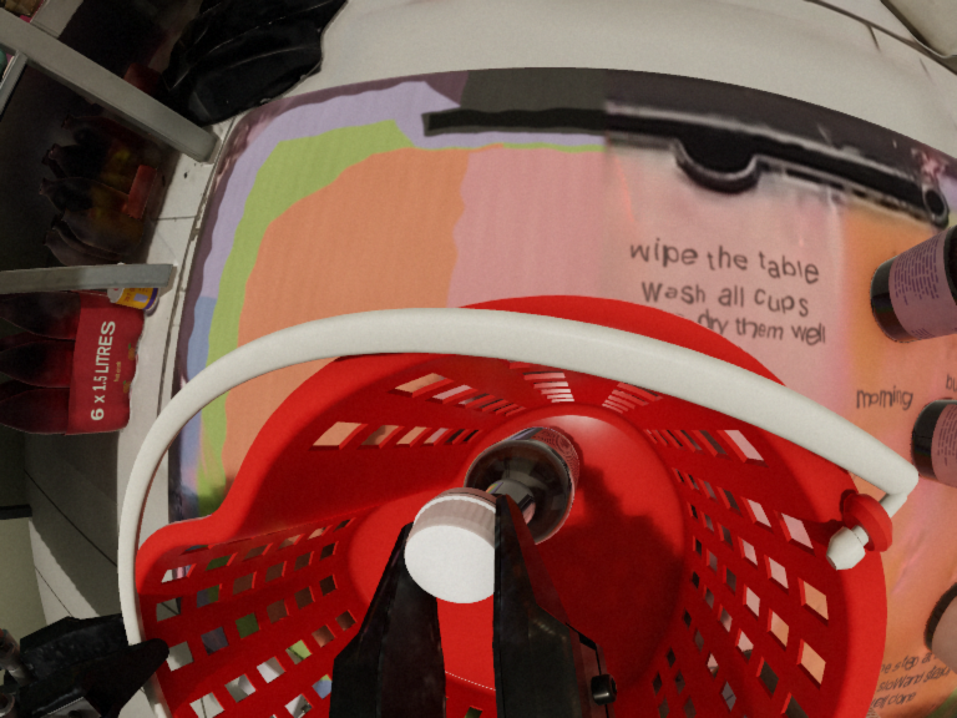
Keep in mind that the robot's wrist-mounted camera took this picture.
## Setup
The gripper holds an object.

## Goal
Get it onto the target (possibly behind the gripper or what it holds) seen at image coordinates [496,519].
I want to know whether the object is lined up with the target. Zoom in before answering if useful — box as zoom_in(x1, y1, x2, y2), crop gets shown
zoom_in(420, 430, 590, 600)
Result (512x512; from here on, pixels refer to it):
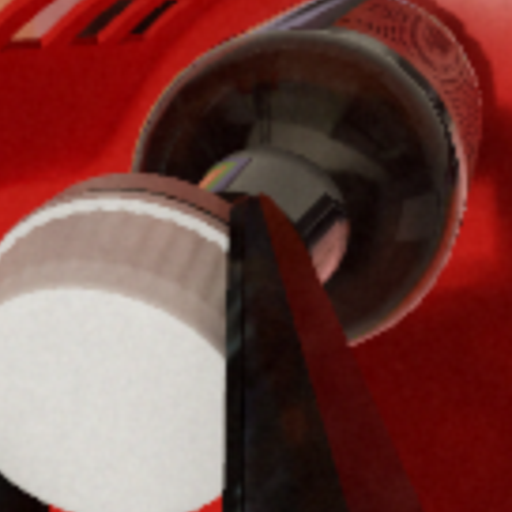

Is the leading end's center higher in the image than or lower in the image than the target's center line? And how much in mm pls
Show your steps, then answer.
Leading end at (150, 292), target at (230, 271)
Gap along the axis ≈ 13.8 mm
Pushed straight on, it lands at (197, 244)
Its miss has a component of 25.1 px up in the image
Scale that way ≈ 11.06 px/mm
Offset = 25.1 / 11.06 = 2.3 mm
=> higher, 2.3 mm

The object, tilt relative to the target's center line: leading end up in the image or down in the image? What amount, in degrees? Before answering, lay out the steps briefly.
Leading end at (150, 292)
10 mm back along its center line: (117, 369)
If it were straight, that would be at (107, 335)
The difference has a component of 35.1 px down in the image
At about 13.32 px/mm, that's 35.1 / 13.32 = 2.6 mm
Its tail end leans asin(2.6 / 10) = 15° that way, so its leading end points up in the image
=> up, 15°

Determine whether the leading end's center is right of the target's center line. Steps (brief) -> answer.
Leading end at (150, 292), target at (230, 271)
Gap along the axis ≈ 13.8 mm
Pushed straight on, it lands at (197, 244)
Its miss has a component of 33.7 px left
Scale that way ≈ 11.49 px/mm
Offset = 33.7 / 11.49 = 2.9 mm
=> no
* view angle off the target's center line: 22°
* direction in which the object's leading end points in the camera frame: [0.20, -0.19, 0.96]
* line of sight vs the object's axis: 36°
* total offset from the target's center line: 3.7 mm
